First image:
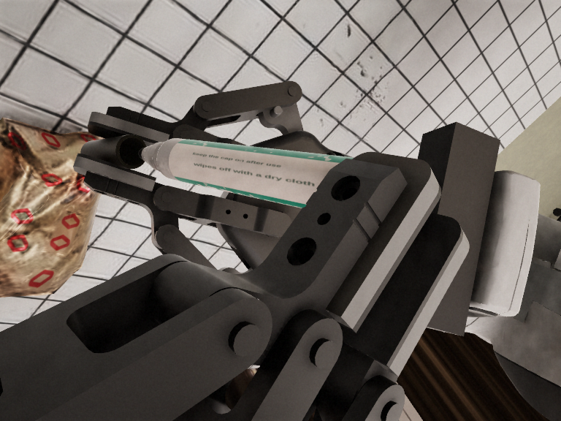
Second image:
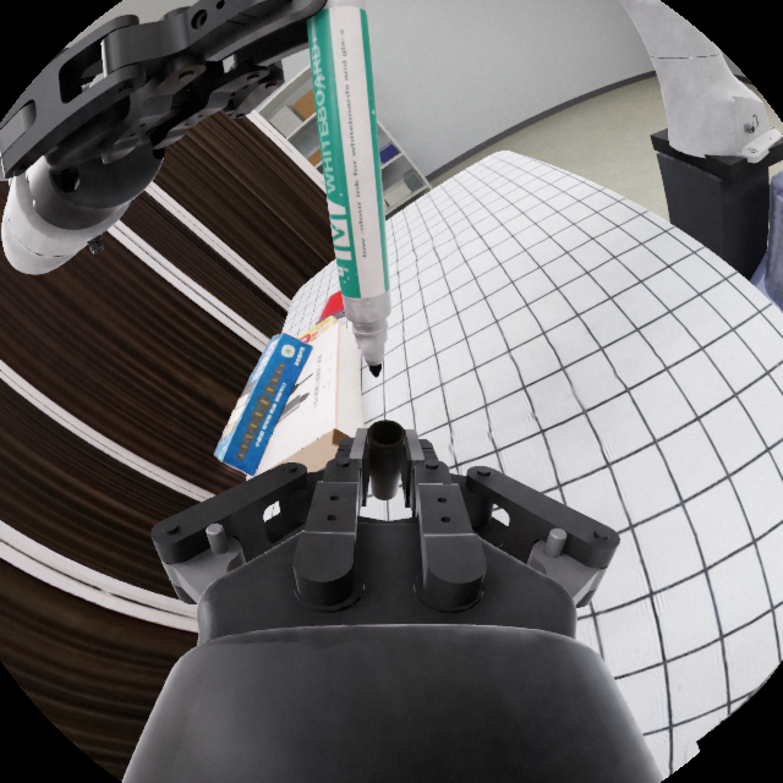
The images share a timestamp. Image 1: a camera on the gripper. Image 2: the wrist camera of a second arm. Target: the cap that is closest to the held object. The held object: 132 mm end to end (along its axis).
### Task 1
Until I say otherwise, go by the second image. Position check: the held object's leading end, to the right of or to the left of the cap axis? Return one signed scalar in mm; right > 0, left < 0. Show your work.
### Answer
Leading end at [376, 376], cap at [386, 432]
Gap along the axis ≈ 22.8 mm
Pushed straight in, it lands at [376, 419]
Its miss has a component of 10.3 px left
Scale that way ≈ 2.38 px/mm
Offset = 10.3 / 2.38 = 4.3 mm
Answer: -4.3
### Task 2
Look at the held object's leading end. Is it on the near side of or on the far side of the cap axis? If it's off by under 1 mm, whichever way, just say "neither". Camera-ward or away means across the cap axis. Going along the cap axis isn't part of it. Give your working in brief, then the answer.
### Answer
The second image: leading end at [376, 376], cap at [386, 432]
The first image: leading end at [139, 152], cap at [132, 151]
Let g be the gap along the axis, d the offset away from the second image's camera, and s the offset to the right in the second image
s ≈ -4.3 mm
In the second image it looks 21.2 mm out along the axis: 0.68 g + 0.74 d + 0.02 s = 21.2
In the first image it looks 2.7 mm out along the axis: 0.47 g - 0.81 d + 0.36 s = 2.7
Solving: g = 22.7 mm, d = 7.9 mm
Answer: far side
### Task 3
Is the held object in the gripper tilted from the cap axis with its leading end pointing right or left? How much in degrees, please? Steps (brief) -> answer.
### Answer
Leading end at [376, 376]
50 mm back along its center line: [361, 249]
If it were straight, that would be at [378, 247]
The difference has a component of 17.1 px left
At about 3.29 px/mm, that's 17.1 / 3.29 = 5.2 mm
Its back end leans asin(5.2 / 50) = 6° that way, so its leading end points right
Answer: 6° right
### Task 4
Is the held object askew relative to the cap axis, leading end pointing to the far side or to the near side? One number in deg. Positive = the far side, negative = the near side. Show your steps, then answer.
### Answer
Leading end at [376, 376]
50 mm back along its center line: [361, 249]
If it were straight, that would be at [378, 247]
The difference has a component of 1.0 px to the near side
At about 0.85 px/mm, that's 1.0 / 0.85 = 1.2 mm
Its back end leans asin(1.2 / 50) = 1° that way, so its leading end points to the far side
Answer: 1
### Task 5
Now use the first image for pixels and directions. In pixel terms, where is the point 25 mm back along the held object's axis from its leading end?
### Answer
[170, 158]
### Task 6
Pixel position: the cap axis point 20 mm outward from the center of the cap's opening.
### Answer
[154, 150]
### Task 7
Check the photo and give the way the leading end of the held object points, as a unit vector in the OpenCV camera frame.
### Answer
[-0.68, -0.16, 0.71]
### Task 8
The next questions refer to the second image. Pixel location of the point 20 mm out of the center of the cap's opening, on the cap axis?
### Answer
[387, 396]
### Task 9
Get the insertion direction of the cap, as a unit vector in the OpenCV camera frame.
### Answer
[-0.04, 0.76, 0.64]
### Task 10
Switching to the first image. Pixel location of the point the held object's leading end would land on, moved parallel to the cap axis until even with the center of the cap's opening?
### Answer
[114, 154]
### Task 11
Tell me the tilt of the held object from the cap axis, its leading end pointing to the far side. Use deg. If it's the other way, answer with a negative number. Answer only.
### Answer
1
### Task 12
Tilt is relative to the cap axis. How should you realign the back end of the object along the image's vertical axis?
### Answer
Tilt it up
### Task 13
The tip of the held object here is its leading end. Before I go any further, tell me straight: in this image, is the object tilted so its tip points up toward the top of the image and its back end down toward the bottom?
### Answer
Yes
